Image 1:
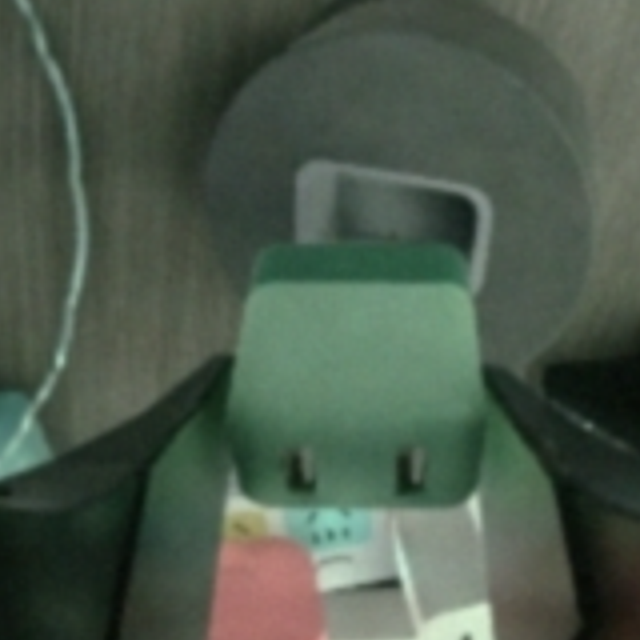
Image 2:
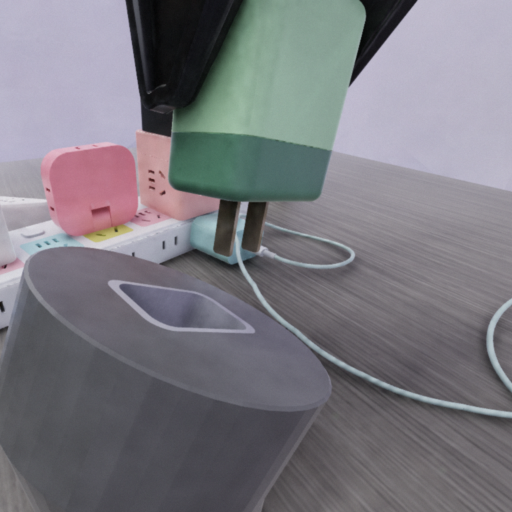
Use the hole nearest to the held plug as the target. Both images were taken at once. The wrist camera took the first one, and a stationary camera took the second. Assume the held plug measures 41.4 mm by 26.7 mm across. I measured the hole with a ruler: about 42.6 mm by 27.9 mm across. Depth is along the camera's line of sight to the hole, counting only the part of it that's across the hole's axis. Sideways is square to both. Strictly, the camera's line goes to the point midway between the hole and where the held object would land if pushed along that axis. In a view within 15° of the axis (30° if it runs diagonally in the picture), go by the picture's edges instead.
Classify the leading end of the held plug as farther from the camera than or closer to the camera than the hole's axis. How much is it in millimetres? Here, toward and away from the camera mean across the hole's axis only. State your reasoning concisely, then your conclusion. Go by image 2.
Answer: Image 2: leading end at (236, 252), hole at (186, 307)
Image 1: leading end at (363, 243), hole at (389, 231)
Let g be the gap along the axis, d the offset away from image 2's camera, and s the offset to the right in image 2
s ≈ 7.4 mm
In image 2 it looks 20.7 mm out along the axis: 0.96 g + 0.29 d - 0.01 s = 20.7
In image 1 it looks 4.8 mm out along the axis: 0.52 g + 0.75 d - 0.41 s = 4.8
Solving: g = 23.4 mm, d = -5.8 mm
Answer: 5.8 mm closer
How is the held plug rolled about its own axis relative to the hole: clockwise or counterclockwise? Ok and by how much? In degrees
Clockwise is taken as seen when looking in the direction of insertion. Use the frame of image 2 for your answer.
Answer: 3° counterclockwise
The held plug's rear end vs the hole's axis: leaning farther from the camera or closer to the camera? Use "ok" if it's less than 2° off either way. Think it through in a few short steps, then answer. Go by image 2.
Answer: If it were straight, the held plug would be seen about 84° from end-on
It's seen about 77° from end-on
Its rear end leans 84 - 77 = 7° closer to the camera, so its leading end points farther from the camera
Answer: closer
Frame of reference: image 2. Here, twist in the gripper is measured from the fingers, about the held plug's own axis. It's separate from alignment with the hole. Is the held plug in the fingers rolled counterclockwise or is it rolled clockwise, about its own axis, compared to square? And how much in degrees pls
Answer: 1° counterclockwise
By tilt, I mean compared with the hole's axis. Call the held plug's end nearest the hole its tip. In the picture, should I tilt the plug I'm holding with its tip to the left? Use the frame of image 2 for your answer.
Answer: Yes
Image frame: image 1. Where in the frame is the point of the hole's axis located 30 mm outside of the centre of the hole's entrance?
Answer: (354, 295)
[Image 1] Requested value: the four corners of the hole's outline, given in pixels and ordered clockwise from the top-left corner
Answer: (308, 166), (481, 196), (467, 296), (306, 264)
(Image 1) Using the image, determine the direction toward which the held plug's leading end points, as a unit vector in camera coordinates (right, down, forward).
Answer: [0.00, -0.64, 0.77]
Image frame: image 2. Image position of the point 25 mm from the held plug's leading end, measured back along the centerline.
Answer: (252, 160)
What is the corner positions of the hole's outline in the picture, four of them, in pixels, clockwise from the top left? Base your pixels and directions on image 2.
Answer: (112, 281), (202, 294), (252, 330), (161, 326)
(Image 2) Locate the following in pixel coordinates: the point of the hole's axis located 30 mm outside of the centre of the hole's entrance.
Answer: (223, 220)
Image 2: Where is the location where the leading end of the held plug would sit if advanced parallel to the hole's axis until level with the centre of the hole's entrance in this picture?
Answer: (204, 321)
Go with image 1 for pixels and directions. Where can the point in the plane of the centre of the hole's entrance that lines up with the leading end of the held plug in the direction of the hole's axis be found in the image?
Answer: (390, 197)
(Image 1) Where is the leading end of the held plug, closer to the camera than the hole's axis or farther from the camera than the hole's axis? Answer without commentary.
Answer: closer
